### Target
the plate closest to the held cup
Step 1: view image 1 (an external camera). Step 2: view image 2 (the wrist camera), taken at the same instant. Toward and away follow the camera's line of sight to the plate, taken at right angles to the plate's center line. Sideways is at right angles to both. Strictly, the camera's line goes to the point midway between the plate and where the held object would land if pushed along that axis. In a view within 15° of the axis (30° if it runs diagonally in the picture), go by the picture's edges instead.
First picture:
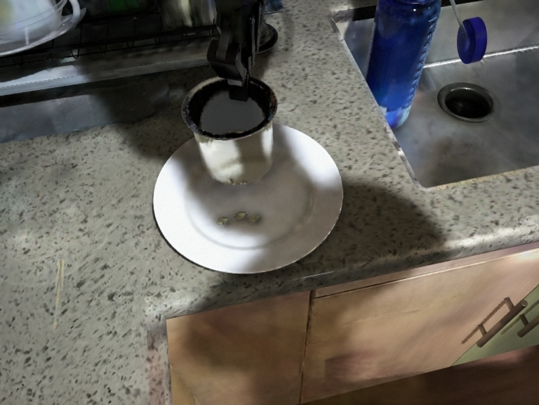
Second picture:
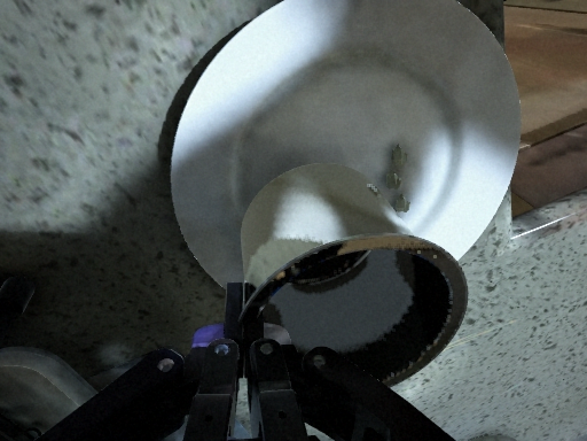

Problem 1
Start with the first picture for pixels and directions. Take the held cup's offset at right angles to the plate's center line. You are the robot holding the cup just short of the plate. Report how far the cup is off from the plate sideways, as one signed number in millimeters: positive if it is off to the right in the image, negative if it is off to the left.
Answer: -4.9 mm

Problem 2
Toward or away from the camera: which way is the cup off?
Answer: Away from the camera

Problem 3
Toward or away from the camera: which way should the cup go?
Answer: Toward the camera

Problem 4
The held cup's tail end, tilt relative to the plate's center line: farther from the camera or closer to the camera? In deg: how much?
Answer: 0°

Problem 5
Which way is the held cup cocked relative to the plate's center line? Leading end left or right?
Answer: Right
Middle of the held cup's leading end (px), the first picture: (238, 157)
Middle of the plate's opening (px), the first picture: (245, 187)
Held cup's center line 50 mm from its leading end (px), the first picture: (233, 127)
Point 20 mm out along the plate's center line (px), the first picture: (244, 177)
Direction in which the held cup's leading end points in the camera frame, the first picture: [0.05, 0.58, 0.81]
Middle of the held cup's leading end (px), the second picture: (312, 227)
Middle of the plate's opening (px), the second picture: (354, 190)
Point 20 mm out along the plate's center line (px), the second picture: (365, 205)
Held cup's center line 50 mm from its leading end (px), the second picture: (336, 282)
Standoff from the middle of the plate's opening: 17.2 mm
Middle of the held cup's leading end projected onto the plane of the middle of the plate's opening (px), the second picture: (306, 213)
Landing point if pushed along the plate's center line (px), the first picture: (239, 166)

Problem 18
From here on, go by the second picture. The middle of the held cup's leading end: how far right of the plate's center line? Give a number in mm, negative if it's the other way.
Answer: -33.2

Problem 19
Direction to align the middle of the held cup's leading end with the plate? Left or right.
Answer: Right
